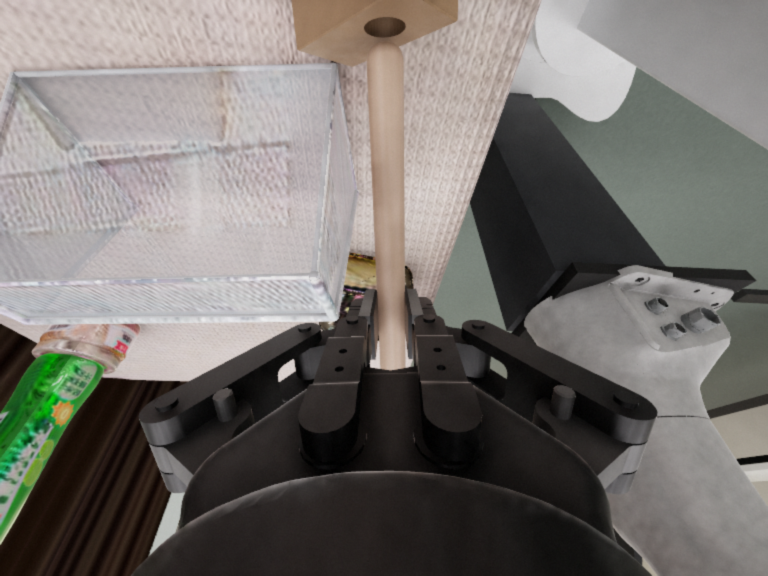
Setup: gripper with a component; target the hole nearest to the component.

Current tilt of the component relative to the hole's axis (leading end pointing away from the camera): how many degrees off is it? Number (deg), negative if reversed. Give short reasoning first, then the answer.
If it were straight, the component would be seen about 71° from end-on
It's seen about 69° from end-on
Its back end leans 71 - 69 = 2° toward the camera, so its leading end points away from the camera
Final answer: 2

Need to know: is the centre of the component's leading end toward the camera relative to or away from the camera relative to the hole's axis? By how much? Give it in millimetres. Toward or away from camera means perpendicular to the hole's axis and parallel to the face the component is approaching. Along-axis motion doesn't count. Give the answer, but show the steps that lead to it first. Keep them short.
Leading end at [384, 45], hole at [384, 27]
Gap along the axis ≈ 4.8 mm
Pushed straight in, it lands at [384, 30]
Its miss has a component of 2.6 px away from the camera
Scale that way ≈ 1.22 px/mm
Offset = 2.6 / 1.22 = 2.1 mm
Final answer: away, 2.1 mm

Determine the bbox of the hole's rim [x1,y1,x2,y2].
[364, 16, 405, 37]

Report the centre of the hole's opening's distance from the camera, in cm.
15.4 cm

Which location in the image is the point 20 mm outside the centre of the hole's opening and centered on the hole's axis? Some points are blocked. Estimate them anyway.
[386, 87]

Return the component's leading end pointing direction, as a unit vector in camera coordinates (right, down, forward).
[-0.03, -0.94, -0.33]
